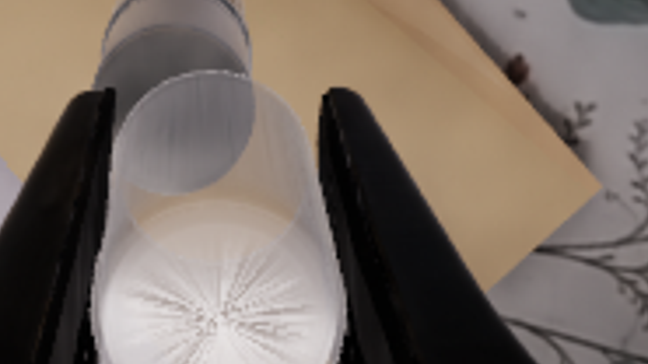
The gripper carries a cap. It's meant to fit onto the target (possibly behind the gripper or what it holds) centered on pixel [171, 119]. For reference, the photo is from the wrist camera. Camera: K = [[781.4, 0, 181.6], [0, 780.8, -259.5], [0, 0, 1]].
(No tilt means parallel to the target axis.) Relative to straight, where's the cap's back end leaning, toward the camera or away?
It's leaning away from the camera.
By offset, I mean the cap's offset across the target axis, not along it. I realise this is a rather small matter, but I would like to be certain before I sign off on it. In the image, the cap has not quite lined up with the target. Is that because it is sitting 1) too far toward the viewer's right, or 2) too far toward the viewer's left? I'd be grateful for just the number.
1
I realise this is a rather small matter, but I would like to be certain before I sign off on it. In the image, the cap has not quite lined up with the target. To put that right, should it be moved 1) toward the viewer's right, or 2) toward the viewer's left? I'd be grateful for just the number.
2
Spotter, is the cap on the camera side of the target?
No
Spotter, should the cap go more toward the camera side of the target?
Yes
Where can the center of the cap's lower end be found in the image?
(212, 168)
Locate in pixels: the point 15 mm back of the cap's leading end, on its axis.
(215, 248)
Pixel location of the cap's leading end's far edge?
(210, 266)
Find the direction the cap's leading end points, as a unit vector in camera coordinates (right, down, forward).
[0.02, -0.04, 1.00]
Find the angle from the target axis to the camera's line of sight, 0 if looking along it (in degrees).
23
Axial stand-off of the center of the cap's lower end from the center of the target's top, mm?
5.2 mm
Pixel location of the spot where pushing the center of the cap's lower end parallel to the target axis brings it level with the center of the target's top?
(212, 149)
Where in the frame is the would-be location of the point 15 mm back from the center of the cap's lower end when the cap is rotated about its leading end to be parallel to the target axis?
(215, 236)
